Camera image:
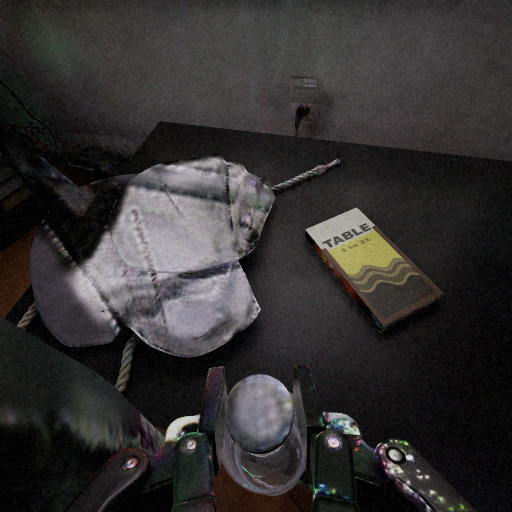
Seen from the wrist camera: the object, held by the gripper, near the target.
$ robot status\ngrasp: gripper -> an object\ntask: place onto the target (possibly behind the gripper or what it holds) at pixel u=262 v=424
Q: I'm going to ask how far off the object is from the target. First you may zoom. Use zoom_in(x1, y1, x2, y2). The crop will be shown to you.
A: zoom_in(190, 352, 350, 512)
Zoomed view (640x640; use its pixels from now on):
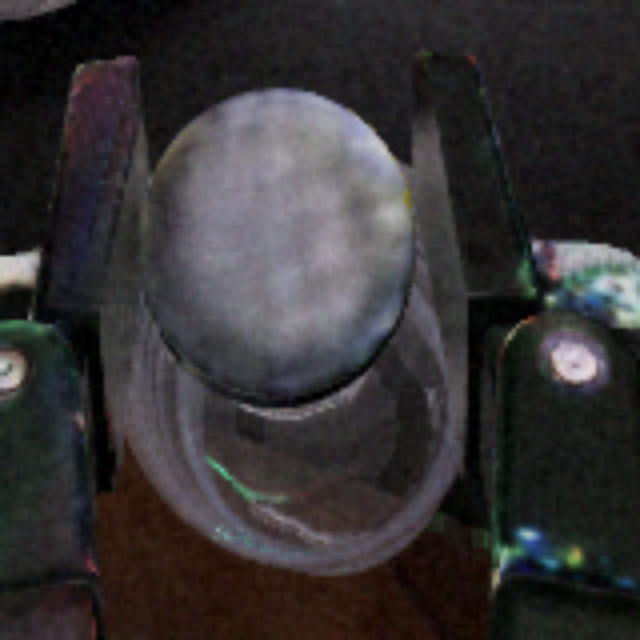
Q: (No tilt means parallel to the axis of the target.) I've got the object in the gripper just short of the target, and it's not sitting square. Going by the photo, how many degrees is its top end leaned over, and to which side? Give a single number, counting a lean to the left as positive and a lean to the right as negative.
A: -3°
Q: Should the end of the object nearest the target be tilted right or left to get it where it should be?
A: right
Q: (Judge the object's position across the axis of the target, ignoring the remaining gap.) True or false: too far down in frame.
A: True
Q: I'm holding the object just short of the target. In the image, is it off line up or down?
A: down
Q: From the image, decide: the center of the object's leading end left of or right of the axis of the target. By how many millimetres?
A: right, 1 mm
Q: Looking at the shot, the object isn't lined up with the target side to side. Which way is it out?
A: Right
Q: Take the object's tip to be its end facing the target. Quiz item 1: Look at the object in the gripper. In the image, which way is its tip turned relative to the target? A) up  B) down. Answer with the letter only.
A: A
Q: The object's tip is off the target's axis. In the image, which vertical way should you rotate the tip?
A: Down
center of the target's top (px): (290, 289)
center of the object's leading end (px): (276, 247)
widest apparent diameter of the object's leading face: 305 px
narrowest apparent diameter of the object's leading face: 272 px
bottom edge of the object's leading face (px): (278, 408)
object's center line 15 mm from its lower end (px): (275, 237)
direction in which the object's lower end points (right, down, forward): [0.02, 0.49, 0.87]
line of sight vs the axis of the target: 11°
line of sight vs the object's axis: 4°
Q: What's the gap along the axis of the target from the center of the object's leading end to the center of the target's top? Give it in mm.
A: Hard to tell from nearly end-on: roughly 34 to 56 mm. A side view would settle it.
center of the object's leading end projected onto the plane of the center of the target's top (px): (296, 313)
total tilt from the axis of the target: 9°
